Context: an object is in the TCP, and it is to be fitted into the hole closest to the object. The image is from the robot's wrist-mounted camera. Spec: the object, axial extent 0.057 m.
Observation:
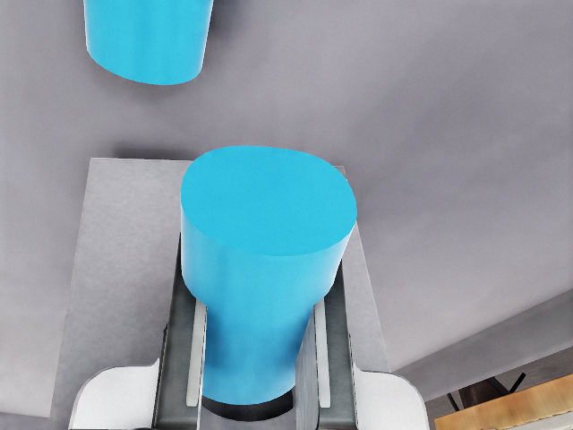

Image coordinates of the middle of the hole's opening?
(250, 370)
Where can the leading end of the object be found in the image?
(243, 355)
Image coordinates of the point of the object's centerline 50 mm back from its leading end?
(273, 226)
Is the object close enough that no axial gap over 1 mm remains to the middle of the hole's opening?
No
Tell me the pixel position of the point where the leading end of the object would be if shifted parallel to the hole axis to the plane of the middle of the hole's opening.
(239, 366)
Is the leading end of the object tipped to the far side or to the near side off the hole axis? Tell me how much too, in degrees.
Near side, 4 deg
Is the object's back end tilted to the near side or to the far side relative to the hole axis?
Far side
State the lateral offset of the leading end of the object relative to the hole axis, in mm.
3.0 mm
